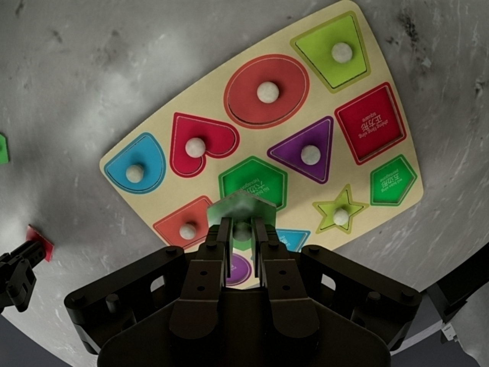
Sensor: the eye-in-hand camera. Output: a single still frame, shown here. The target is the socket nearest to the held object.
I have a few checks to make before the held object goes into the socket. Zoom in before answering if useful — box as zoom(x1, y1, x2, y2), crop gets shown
zoom(160, 120, 330, 290)
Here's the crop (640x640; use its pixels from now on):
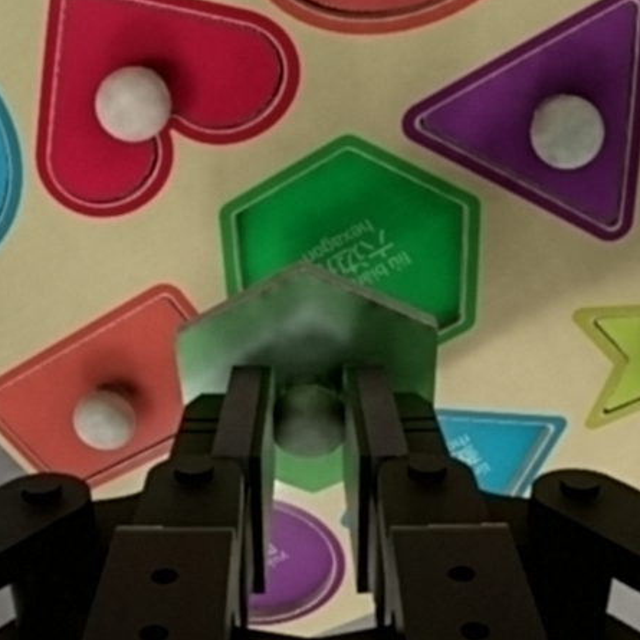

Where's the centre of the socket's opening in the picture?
(351, 269)

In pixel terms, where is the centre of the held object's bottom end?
(308, 381)

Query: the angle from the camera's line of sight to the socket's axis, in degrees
29

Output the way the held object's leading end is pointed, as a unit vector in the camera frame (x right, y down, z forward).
[-0.02, -0.51, 0.86]

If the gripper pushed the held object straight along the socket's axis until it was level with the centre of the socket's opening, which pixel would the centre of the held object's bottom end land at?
(310, 295)

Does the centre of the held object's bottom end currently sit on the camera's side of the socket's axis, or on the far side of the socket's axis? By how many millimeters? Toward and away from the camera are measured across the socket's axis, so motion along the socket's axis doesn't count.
5.8 mm to the far side

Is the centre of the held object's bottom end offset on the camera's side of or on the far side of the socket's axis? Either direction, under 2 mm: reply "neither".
Far side

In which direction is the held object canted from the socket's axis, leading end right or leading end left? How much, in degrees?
1 degree left

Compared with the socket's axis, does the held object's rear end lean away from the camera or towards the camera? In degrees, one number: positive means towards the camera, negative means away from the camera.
-3

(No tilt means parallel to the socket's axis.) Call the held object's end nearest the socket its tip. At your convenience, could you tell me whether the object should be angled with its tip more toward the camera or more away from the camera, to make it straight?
Away
